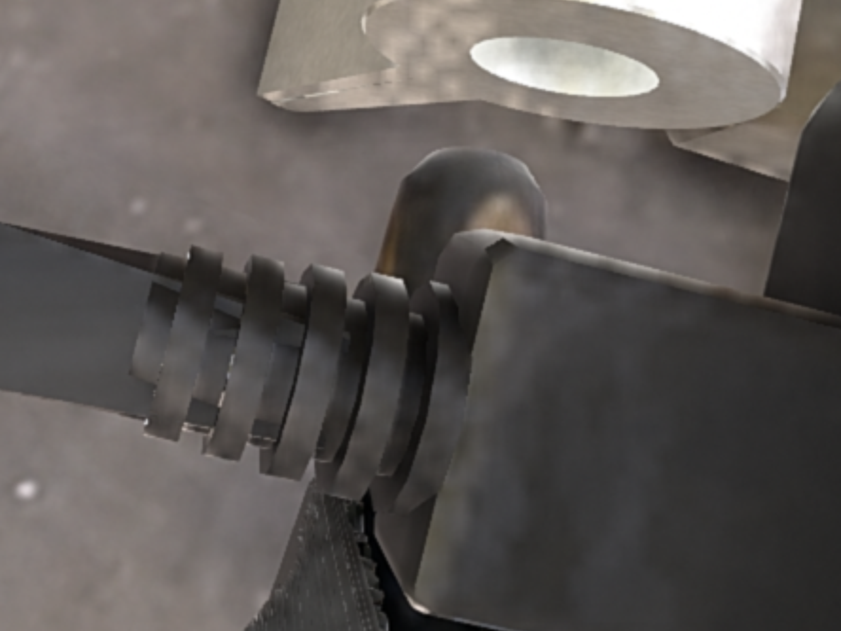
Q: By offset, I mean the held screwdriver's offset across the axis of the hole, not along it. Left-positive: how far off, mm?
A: 8.9 mm
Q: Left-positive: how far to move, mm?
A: -8.9 mm
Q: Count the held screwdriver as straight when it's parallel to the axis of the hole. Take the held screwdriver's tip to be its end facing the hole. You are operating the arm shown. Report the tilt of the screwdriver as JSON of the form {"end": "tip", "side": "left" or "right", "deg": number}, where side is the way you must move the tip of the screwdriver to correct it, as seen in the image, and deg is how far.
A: {"end": "tip", "side": "right", "deg": 2.8}
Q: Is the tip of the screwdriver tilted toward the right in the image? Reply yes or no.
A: no
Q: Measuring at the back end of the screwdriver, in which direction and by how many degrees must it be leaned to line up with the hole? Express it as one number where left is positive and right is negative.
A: +2.8°
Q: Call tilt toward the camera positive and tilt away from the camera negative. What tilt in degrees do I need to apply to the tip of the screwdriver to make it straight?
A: +13.7°
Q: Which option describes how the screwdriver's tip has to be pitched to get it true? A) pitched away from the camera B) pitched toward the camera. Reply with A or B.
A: B
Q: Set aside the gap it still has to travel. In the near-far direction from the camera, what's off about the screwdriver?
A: It's too far from the camera.
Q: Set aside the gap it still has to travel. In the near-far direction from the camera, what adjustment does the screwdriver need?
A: Move it nearer the camera.
